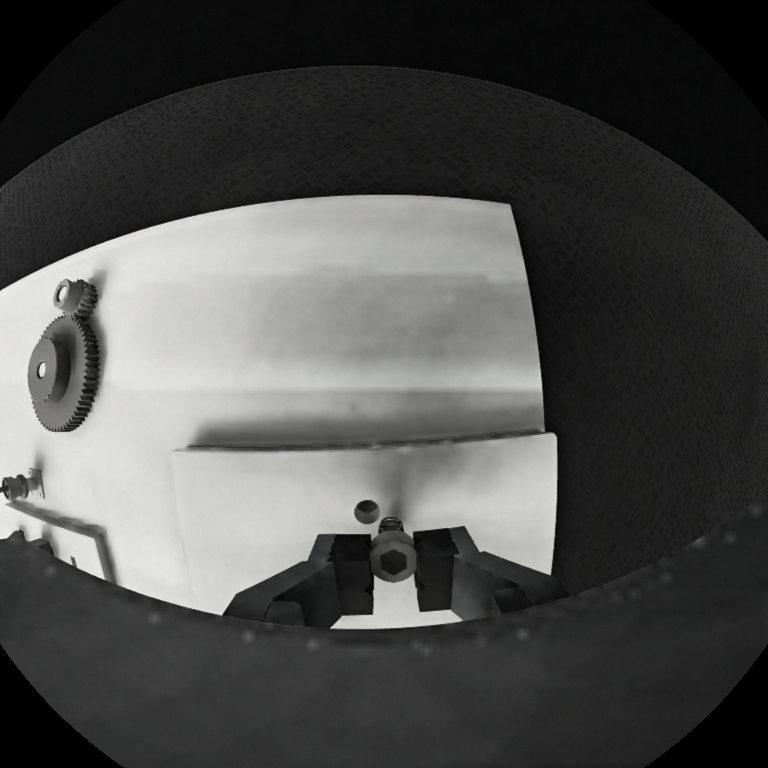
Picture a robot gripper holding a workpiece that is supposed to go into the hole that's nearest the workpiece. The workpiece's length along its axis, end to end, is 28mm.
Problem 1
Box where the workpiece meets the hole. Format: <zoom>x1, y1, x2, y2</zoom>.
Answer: <zoom>330, 480, 440, 590</zoom>
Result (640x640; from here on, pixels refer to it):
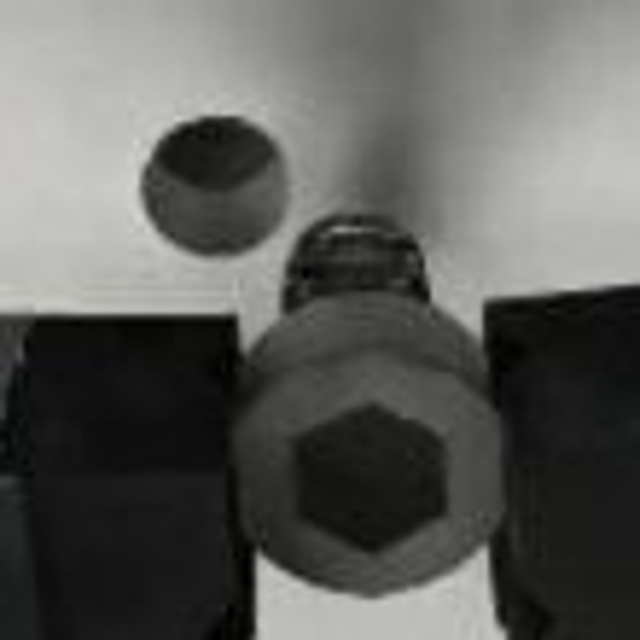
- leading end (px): (354, 273)
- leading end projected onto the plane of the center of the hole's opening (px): (348, 250)
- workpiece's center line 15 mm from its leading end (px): (361, 369)
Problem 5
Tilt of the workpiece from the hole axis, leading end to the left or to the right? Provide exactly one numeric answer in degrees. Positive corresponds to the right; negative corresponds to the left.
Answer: 3
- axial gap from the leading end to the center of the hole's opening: 4 mm
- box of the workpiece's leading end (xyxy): [281, 207, 426, 339]
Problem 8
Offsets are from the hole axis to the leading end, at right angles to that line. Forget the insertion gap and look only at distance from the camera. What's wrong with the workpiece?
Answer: Too far from the camera.
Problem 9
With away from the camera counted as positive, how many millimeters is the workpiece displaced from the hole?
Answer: 5 mm
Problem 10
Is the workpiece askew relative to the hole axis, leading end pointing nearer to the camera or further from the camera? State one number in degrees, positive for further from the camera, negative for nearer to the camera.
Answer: 1
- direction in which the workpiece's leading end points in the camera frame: [-0.01, 0.11, 0.99]
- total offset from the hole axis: 9 mm
